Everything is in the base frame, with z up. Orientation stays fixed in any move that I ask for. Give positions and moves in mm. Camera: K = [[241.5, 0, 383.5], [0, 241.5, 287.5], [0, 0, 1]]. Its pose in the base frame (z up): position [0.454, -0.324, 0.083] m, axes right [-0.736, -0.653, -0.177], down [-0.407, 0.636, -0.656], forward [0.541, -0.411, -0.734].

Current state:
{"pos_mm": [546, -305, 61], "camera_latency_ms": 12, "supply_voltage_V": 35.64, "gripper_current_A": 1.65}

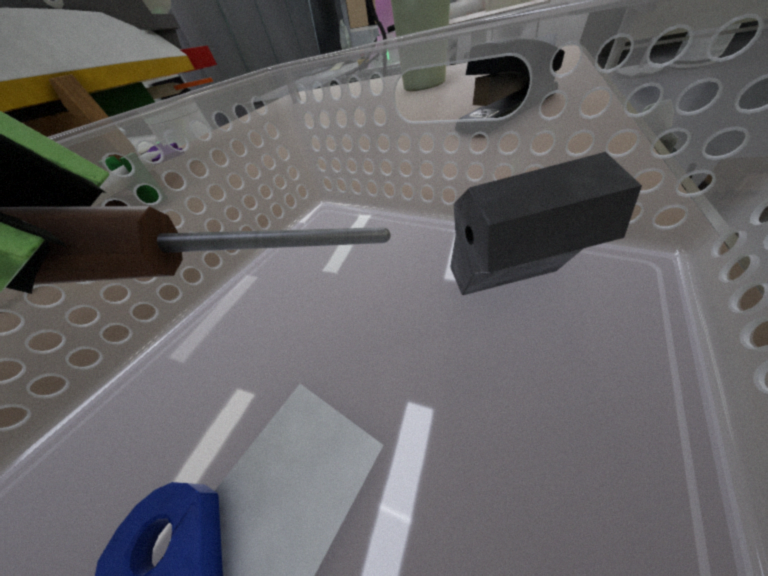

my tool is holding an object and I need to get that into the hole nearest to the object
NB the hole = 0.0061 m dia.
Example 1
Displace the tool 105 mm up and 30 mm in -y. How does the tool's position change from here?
[0, -30, 105]
